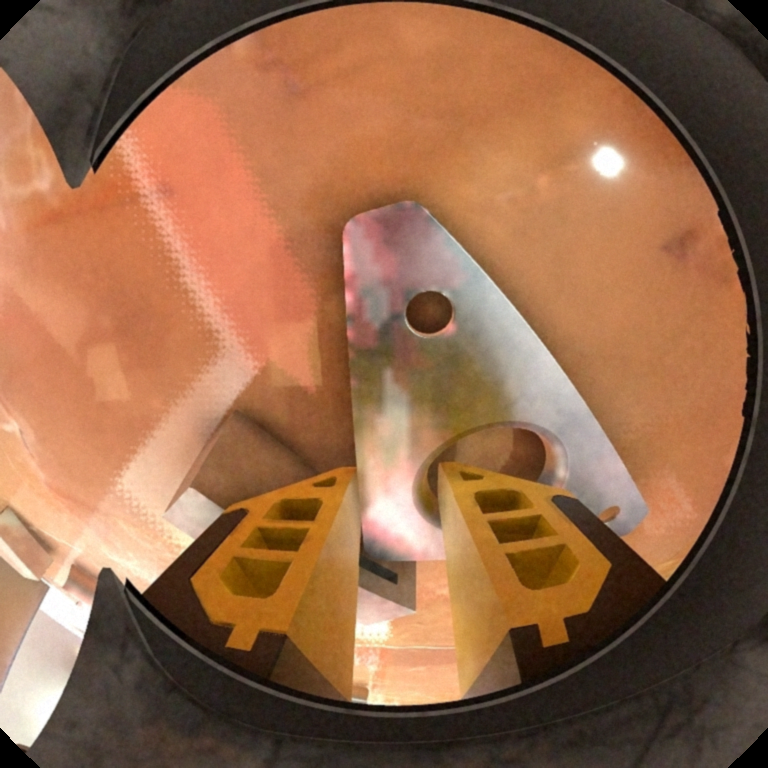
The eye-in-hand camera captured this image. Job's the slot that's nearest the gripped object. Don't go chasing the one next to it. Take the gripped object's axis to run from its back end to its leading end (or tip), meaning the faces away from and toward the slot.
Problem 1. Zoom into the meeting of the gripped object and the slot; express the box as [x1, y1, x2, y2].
[230, 280, 650, 700]
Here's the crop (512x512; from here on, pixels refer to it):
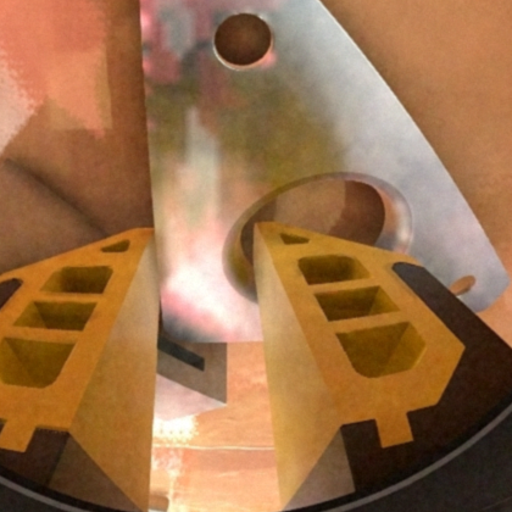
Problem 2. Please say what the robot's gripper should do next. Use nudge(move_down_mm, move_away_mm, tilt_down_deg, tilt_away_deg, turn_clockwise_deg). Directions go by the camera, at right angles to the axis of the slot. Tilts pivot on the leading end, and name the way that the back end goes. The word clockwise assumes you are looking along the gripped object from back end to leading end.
nudge(0.1, -5.6, 4, -1, 0)
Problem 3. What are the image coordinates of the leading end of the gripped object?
(173, 335)
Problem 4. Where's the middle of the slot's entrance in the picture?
(158, 341)
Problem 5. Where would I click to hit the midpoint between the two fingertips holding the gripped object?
(206, 243)
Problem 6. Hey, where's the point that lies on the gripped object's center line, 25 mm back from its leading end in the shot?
(244, 296)
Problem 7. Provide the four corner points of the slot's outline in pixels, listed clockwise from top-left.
(108, 304), (204, 358), (204, 372), (104, 319)
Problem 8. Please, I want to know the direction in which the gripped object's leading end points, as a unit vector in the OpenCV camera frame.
[-0.70, 0.61, 0.37]
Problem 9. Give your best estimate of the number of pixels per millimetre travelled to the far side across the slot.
2.5
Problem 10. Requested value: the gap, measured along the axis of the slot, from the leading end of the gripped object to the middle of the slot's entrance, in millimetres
1.1
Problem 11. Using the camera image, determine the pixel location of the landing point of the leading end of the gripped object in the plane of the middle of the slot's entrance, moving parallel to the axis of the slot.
(171, 336)
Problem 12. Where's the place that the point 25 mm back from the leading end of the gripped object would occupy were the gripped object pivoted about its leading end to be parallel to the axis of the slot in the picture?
(246, 302)
